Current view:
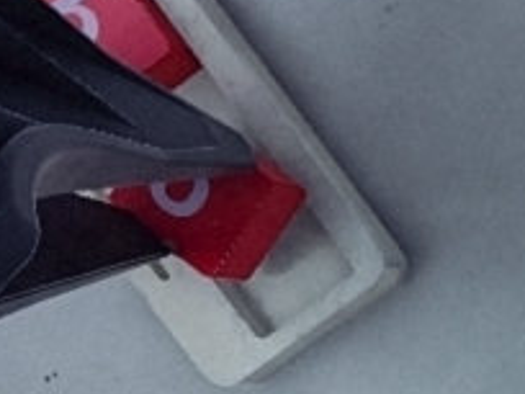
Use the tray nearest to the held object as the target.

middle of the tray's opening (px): [225, 197]
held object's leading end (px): [227, 200]
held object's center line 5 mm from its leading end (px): [207, 196]
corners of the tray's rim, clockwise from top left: [89, 121], [189, 45], [358, 271], [260, 342]
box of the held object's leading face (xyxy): [144, 113, 311, 286]
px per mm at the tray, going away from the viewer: 3.9
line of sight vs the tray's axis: 46.2°
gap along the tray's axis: 1 mm
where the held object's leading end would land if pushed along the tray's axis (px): [230, 201]
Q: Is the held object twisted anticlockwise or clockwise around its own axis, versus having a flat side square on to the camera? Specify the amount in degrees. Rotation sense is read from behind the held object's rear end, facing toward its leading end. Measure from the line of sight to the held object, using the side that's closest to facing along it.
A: clockwise, 27.6°
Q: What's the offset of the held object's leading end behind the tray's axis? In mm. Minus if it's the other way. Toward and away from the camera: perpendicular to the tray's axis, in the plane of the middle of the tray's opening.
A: -1
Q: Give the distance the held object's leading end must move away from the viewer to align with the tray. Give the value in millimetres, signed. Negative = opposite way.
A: 1
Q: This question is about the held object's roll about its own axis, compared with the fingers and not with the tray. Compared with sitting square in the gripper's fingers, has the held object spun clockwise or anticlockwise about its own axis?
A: anticlockwise
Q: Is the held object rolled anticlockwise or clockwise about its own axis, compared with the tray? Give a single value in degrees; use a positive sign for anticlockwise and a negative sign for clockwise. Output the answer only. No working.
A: 17.1
